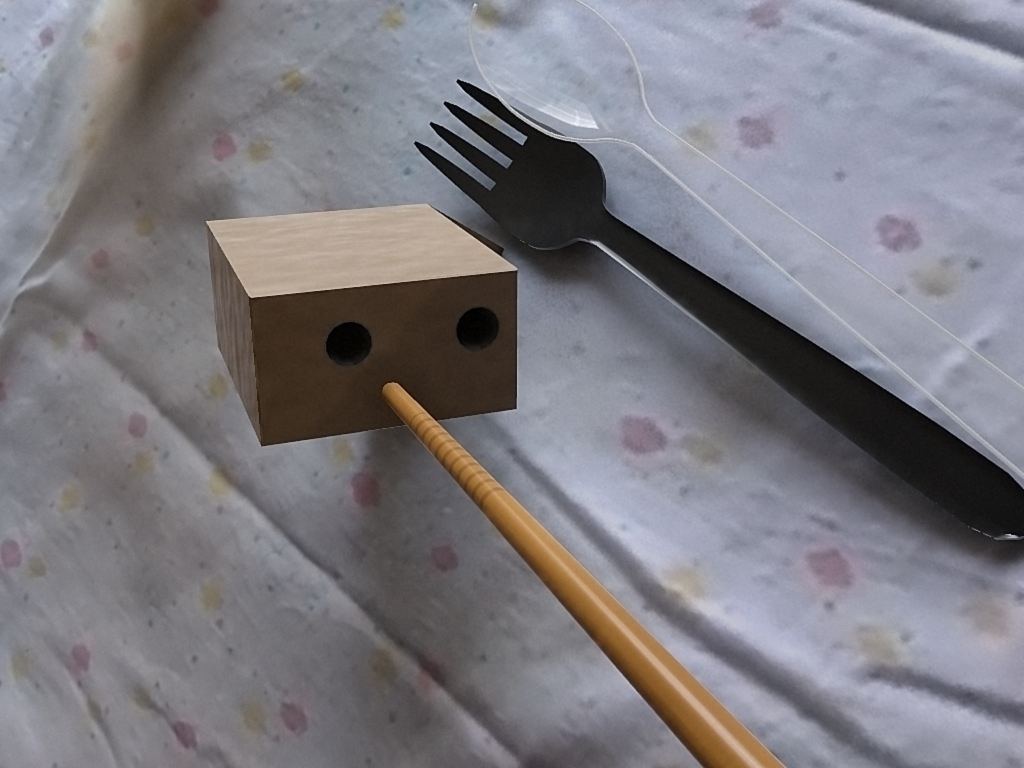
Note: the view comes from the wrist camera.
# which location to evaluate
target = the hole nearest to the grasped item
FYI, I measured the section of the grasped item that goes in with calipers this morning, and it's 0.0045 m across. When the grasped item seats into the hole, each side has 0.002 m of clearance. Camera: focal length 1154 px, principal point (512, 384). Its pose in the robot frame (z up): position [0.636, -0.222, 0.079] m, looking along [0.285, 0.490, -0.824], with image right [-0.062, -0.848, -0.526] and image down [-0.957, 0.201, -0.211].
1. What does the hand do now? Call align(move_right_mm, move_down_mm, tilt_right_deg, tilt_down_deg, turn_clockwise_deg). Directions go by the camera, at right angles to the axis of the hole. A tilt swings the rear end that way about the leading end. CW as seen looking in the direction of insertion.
align(-3.4, -3.9, -6, -4, 0)
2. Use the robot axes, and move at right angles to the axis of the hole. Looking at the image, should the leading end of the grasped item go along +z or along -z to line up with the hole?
+z
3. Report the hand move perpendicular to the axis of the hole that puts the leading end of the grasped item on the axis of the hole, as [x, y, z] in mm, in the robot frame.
[2.5, 0.8, 4.4]
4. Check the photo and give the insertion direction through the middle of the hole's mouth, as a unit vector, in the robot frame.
[0.60, 0.66, -0.45]
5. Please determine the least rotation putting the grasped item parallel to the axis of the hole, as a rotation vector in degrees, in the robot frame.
[-6, 5, 0]
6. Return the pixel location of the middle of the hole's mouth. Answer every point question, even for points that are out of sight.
(349, 344)
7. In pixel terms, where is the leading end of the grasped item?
(388, 388)
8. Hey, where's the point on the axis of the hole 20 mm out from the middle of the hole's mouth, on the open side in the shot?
(377, 381)
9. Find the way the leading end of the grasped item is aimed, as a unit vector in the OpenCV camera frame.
[-0.46, -0.40, 0.80]
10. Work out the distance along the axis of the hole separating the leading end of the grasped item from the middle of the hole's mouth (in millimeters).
14 mm
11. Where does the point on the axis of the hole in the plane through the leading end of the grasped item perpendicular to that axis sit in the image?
(368, 370)
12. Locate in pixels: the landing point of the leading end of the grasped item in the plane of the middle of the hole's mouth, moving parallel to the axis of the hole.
(367, 361)
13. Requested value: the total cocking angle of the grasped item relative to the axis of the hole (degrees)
8°
